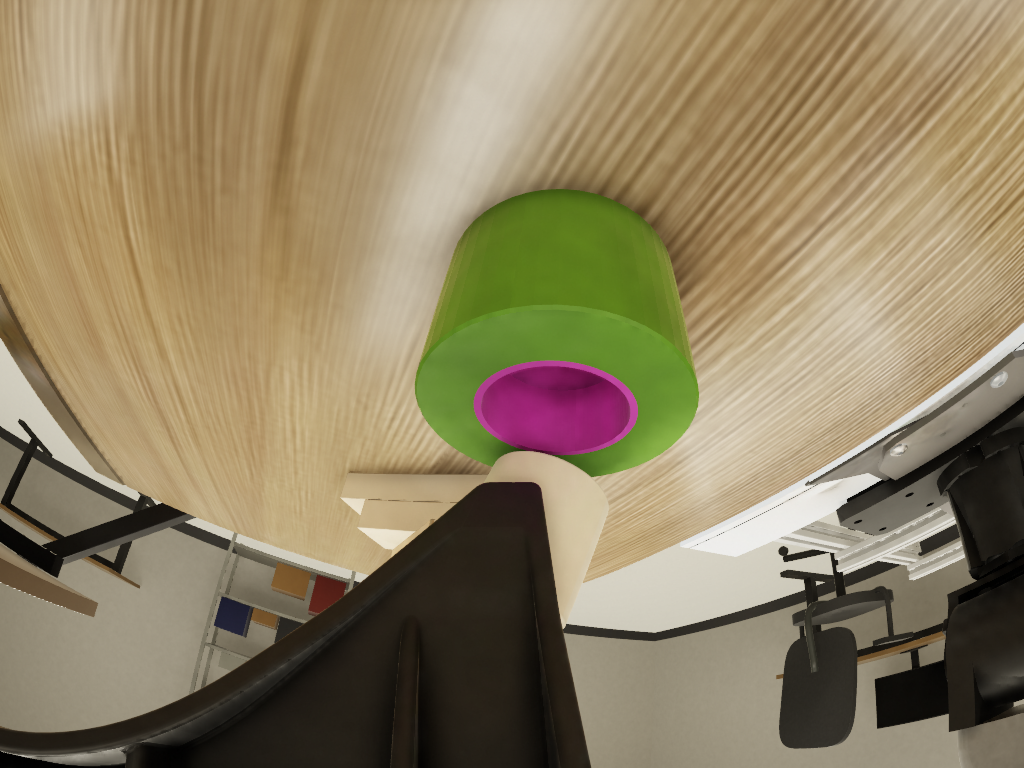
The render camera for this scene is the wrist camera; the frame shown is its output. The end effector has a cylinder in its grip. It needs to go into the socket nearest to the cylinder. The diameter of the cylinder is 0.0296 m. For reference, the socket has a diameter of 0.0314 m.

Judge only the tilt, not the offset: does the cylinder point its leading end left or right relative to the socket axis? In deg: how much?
17.5° right
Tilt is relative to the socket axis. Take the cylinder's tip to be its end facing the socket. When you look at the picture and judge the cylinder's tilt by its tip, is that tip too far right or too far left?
The tip is too far right.
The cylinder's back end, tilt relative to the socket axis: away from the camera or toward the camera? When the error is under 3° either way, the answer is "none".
Toward
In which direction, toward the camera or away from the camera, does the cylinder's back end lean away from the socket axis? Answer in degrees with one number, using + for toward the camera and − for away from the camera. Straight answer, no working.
7.9
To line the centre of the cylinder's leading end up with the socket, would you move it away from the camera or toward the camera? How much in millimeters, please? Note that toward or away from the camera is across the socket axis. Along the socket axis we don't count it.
21.4 mm toward
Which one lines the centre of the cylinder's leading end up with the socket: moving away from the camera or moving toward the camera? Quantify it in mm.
21.4 mm toward
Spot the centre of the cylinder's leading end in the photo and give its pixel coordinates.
[550, 491]
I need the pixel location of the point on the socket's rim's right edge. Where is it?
[630, 418]
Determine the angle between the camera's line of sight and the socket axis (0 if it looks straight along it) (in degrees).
55.1
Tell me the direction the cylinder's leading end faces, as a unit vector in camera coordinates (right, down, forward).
[0.40, -0.64, 0.66]
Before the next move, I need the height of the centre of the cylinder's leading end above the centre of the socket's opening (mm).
7.5
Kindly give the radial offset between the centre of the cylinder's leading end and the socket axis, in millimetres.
21.4
